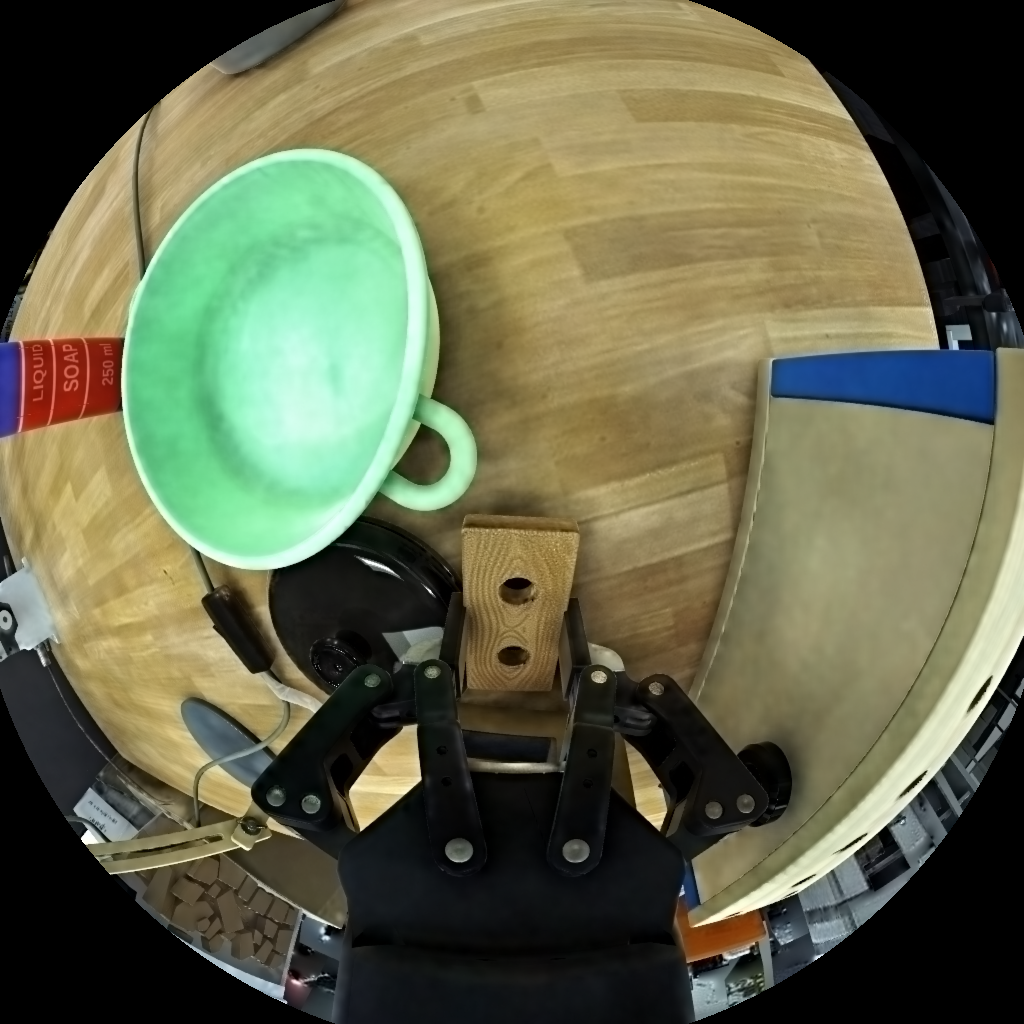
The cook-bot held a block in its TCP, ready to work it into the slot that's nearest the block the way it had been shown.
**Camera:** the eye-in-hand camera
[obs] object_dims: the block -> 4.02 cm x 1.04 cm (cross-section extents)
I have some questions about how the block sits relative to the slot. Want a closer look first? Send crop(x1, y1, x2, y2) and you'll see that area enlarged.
crop(360, 490, 730, 860)
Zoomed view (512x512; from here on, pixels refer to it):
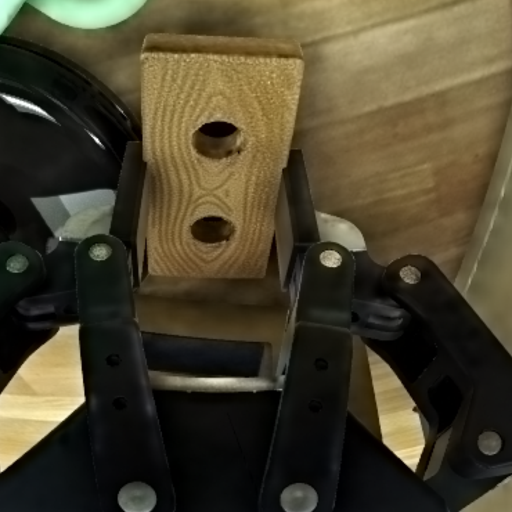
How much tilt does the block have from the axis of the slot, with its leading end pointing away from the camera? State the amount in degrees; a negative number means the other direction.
9.8
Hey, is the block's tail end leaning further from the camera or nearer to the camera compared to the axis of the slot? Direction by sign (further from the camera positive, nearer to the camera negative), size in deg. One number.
-9.8
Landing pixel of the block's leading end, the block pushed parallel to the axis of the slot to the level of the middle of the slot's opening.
[203, 321]
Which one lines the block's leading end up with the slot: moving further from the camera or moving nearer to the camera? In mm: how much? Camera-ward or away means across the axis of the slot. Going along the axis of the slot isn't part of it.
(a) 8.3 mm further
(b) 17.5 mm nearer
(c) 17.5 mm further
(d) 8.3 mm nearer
b
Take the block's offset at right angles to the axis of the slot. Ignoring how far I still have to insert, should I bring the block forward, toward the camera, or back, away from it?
I should bring it forward.
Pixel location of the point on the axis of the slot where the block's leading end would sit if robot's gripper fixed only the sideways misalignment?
[204, 302]
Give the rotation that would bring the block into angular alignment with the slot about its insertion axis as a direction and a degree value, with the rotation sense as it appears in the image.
clockwise 4.7 deg
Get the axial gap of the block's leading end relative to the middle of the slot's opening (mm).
30.4
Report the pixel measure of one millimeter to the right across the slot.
2.8
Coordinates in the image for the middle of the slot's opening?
[200, 356]
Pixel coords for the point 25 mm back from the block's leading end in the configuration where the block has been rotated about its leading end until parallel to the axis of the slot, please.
[210, 212]
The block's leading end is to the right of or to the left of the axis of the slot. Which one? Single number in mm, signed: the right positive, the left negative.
0.0
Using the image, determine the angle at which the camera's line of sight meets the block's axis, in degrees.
36.8
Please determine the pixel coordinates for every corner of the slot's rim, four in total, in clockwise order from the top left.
[141, 332], [264, 344], [264, 378], [133, 365]
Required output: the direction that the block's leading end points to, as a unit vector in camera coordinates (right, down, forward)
[-0.05, 0.89, 0.45]
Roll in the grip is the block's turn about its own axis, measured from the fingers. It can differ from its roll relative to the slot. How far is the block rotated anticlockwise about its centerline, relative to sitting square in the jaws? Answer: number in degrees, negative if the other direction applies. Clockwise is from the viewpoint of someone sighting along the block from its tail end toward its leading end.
0.1
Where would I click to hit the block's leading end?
[206, 267]
